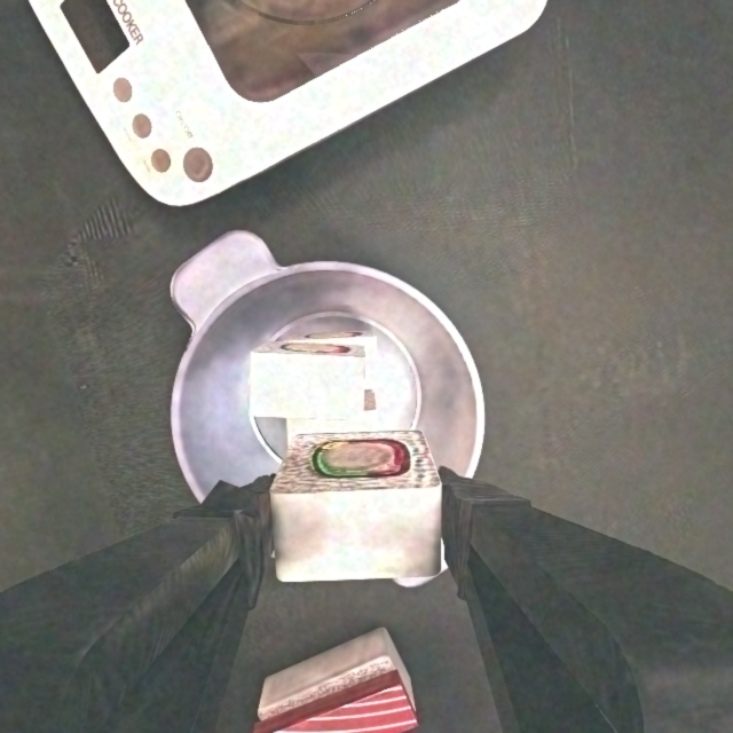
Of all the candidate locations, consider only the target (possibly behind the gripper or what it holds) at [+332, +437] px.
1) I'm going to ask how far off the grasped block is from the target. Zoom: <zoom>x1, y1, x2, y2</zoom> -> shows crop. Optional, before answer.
<zoom>240, 340, 470, 570</zoom>
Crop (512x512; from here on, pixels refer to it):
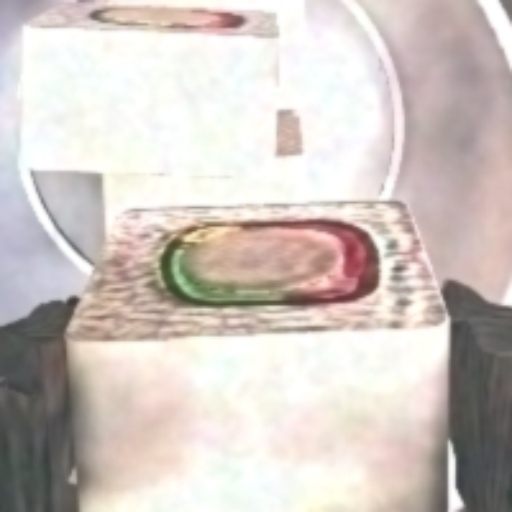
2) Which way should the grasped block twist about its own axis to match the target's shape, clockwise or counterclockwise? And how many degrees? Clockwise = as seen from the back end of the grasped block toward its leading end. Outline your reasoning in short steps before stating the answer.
Across its leading end, its midline runs from [126, 282] to [404, 273]
Matched to the target, that would run from [126, 285] to [404, 270]
So it's rolled about 1° clockwise
Answer: counterclockwise, 1°
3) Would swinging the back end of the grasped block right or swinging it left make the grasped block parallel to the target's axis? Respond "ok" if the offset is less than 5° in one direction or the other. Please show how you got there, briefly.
Leading end at [265, 278]
30 mm back along its center line: [265, 398]
If it were straight, that would be at [272, 380]
The difference has a component of 6.0 px left
At about 9.64 px/mm, that's 6.0 / 9.64 = 0.6 mm
Its back end leans asin(0.6 / 30) = 1° that way, so its leading end points right
Answer: ok
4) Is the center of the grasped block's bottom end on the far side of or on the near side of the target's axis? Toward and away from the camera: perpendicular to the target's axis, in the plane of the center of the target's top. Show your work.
Leading end at [265, 278], target at [206, 216]
Gap along the axis ≈ 53.0 mm
Pushed straight on, it lands at [259, 175]
Its miss has a component of 43.0 px to the near side
Scale that way ≈ 5.31 px/mm
Offset = 43.0 / 5.31 = 8.1 mm
Answer: near side
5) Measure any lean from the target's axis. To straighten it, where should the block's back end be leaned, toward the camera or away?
It should be leaned toward the camera.
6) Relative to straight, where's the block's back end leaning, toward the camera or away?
It's leaning away from the camera.
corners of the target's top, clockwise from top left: [102, 165], [302, 153], [308, 266], [111, 279]
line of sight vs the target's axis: 17°
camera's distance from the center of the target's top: 19.5 cm
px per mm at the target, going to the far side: 5.3
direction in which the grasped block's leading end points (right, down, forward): [-0.01, -0.21, 0.98]
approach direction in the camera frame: [-0.04, -0.15, 0.99]
